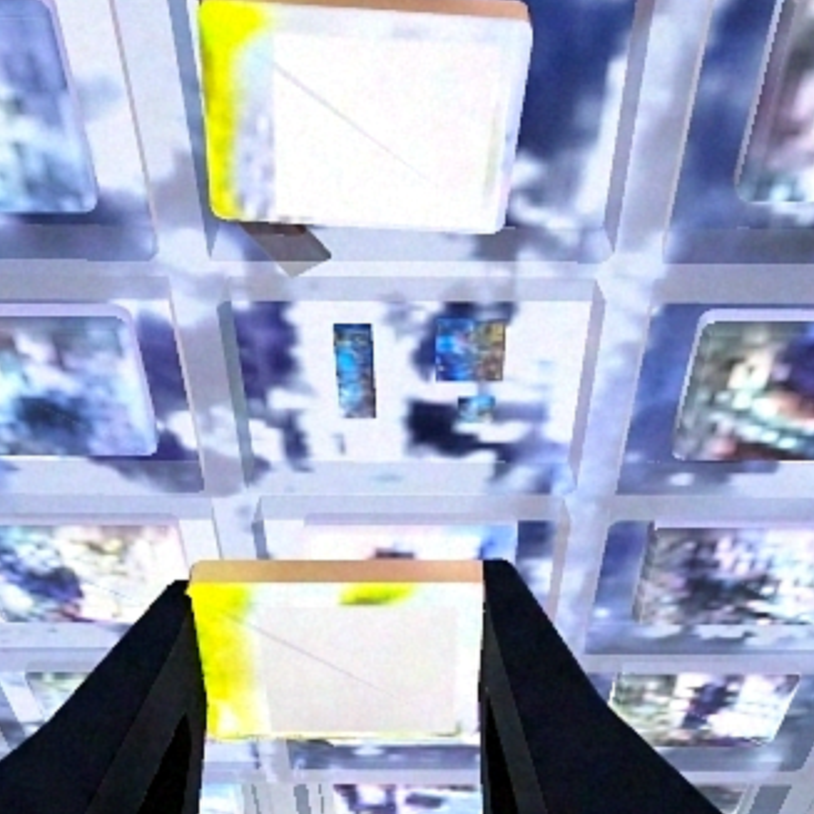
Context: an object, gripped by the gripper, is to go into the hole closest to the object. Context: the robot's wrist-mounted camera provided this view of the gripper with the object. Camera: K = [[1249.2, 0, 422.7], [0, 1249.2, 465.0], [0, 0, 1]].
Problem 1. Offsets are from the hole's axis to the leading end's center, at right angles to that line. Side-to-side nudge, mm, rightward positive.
7.5 mm
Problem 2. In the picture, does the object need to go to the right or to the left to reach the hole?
It needs to go to the right.
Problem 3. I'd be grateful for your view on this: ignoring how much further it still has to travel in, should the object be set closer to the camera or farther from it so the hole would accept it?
closer
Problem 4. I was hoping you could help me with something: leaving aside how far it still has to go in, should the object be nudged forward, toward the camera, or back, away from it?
forward
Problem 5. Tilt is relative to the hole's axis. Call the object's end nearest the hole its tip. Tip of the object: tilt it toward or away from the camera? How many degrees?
Toward, 9.4°
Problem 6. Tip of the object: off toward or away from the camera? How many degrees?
Away, 9.4°
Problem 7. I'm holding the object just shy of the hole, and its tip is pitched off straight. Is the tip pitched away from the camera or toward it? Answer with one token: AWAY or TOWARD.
AWAY
